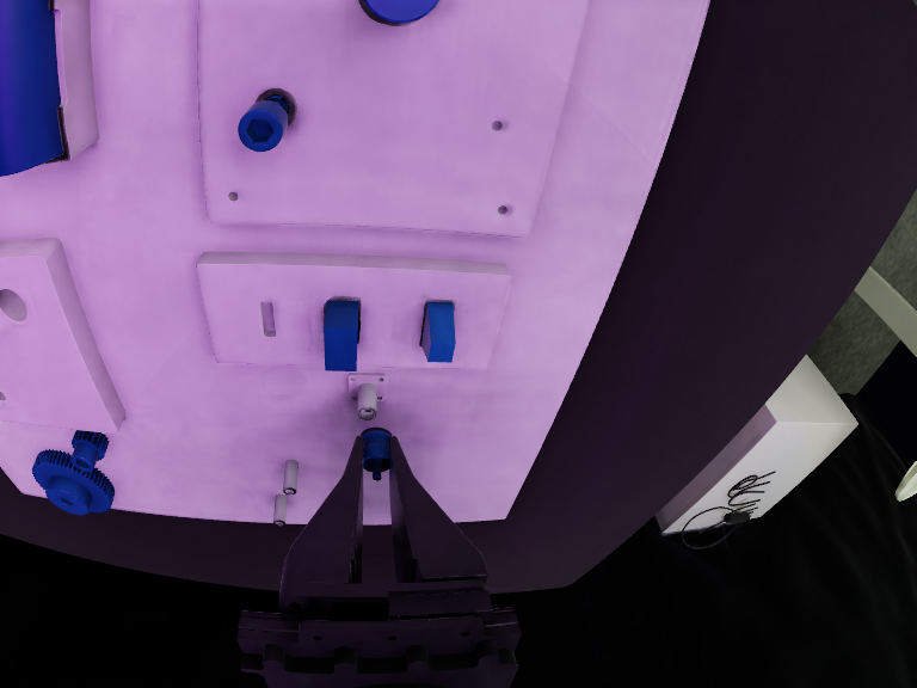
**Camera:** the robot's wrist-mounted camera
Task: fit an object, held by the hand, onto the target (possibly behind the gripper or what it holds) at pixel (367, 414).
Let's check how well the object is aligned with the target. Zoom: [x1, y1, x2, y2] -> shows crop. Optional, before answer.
[310, 380, 430, 500]
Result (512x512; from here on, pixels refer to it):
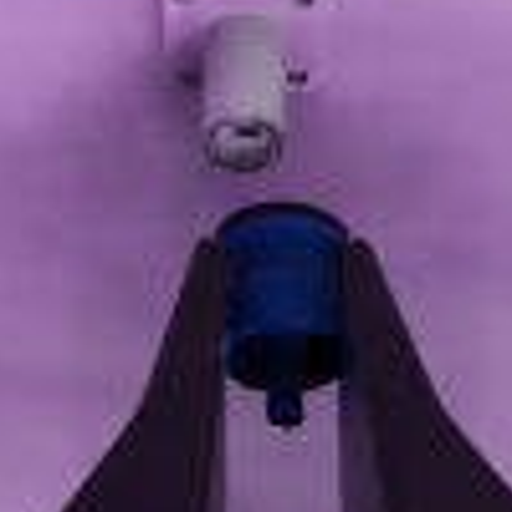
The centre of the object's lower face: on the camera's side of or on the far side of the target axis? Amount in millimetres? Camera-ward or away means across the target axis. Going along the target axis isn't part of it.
Far side, 5 mm
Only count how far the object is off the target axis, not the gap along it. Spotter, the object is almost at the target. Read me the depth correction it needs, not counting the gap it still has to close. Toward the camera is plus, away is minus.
+5 mm
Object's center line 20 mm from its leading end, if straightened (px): (288, 404)
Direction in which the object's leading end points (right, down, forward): [-0.13, -0.66, 0.74]
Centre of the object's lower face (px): (281, 240)
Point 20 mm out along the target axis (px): (248, 304)
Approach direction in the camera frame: [-0.14, -0.66, 0.74]
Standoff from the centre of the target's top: 8 mm
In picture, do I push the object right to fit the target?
No
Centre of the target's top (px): (244, 146)
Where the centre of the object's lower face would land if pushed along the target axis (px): (279, 177)
